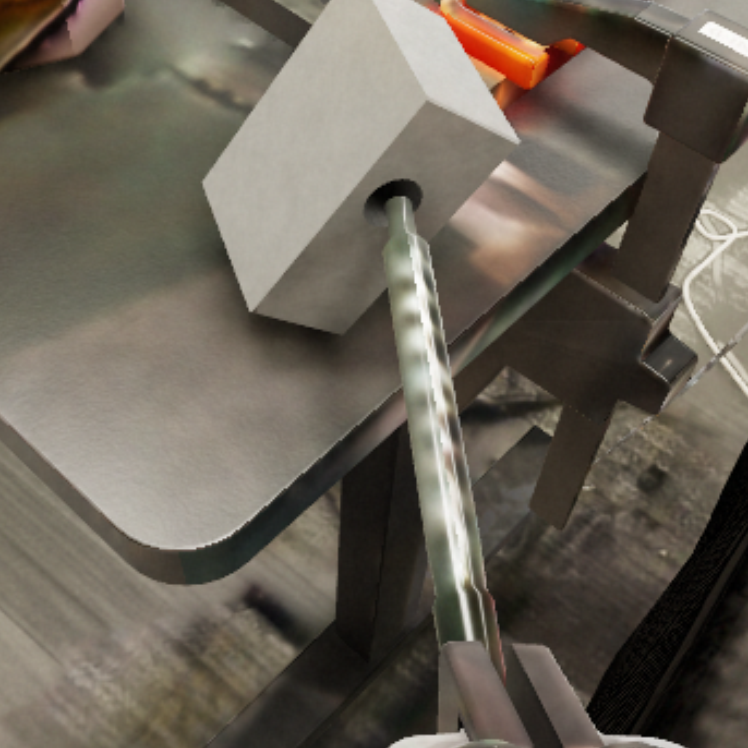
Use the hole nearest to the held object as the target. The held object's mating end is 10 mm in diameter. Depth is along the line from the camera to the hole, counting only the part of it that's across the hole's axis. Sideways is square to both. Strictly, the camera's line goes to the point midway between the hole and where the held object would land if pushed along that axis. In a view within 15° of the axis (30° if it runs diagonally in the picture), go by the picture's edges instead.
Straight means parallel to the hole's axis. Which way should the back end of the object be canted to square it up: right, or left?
It should be canted right.
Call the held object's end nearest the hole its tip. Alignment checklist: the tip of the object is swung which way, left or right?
right
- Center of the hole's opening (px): (392,203)
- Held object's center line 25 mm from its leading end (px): (412,294)
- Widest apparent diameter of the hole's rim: 64 px
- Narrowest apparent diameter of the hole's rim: 42 px
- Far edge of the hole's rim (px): (402,222)
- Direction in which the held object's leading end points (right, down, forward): [-0.09, -0.87, 0.48]
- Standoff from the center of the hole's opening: 0.09 cm
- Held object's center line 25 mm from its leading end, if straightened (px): (439,286)
